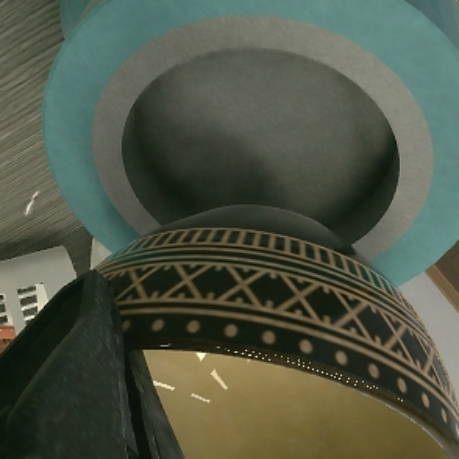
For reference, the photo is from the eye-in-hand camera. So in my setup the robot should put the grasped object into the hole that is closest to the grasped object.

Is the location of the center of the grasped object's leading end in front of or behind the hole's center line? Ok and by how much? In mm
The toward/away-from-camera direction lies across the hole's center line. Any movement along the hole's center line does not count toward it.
Behind, 22.6 mm
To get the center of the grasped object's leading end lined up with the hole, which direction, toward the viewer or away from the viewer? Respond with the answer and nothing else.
Toward
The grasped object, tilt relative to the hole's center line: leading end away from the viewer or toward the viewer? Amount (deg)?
Toward, 8°
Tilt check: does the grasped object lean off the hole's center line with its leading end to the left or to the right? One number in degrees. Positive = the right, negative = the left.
1
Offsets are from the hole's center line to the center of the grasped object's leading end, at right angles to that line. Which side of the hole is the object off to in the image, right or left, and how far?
Right, 6.2 mm
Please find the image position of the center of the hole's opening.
(257, 170)
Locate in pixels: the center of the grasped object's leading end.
(263, 260)
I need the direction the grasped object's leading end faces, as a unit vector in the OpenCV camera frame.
[0.17, -0.74, 0.65]
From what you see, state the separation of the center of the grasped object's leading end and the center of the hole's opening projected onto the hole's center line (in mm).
14.7 mm
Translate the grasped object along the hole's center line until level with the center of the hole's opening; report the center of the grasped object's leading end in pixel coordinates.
(268, 226)
